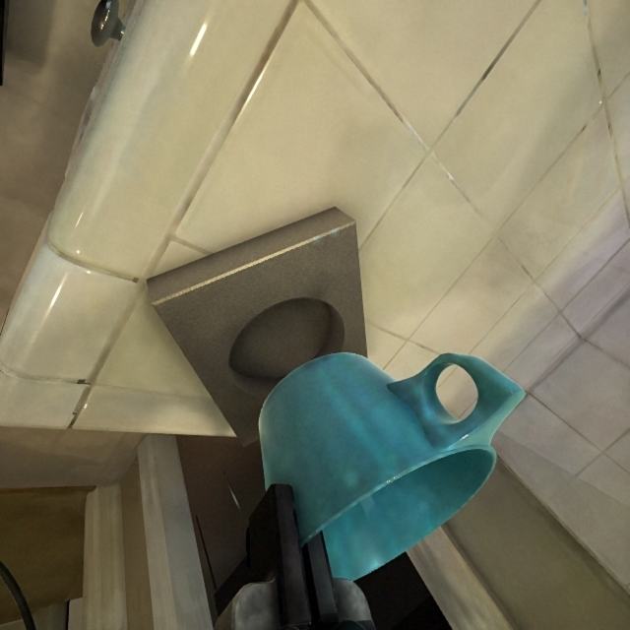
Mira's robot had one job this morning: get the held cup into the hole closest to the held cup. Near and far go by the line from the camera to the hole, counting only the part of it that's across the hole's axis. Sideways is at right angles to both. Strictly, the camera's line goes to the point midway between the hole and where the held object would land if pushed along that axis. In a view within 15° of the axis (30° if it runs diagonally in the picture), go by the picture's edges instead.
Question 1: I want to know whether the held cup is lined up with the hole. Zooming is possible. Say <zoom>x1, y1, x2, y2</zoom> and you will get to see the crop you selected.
<zoom>150, 260, 500, 610</zoom>
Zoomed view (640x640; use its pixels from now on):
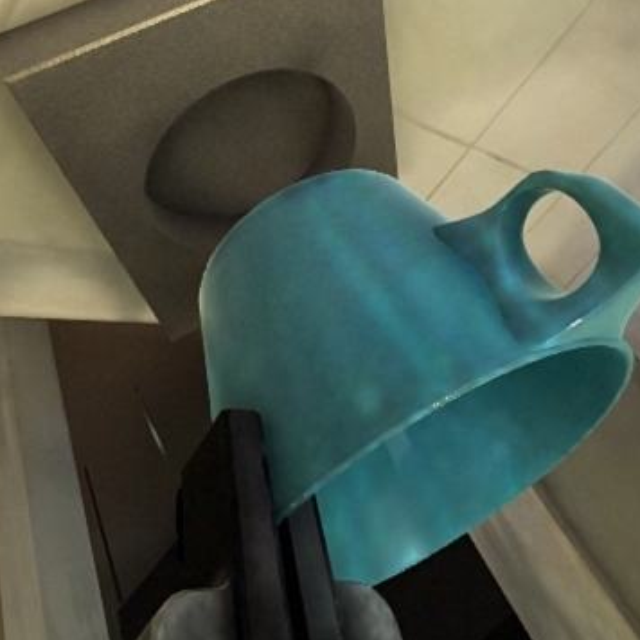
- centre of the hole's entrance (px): [259, 167]
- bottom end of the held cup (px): [313, 257]
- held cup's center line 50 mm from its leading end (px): [410, 422]
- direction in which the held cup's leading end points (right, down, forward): [-0.42, -0.56, 0.71]
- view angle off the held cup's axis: 57°
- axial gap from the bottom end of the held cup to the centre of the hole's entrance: 44.0 mm
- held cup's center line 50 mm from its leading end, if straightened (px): [415, 420]
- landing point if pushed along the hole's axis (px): [253, 160]

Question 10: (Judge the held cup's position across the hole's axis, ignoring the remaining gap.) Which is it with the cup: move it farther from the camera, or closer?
Move it farther from the camera, 4.8 mm.

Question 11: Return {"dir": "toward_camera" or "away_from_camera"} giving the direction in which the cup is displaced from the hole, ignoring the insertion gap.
{"dir": "toward_camera"}

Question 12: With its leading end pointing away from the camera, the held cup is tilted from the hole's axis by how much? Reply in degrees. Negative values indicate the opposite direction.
1

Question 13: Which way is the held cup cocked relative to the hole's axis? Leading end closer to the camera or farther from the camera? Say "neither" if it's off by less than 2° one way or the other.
neither
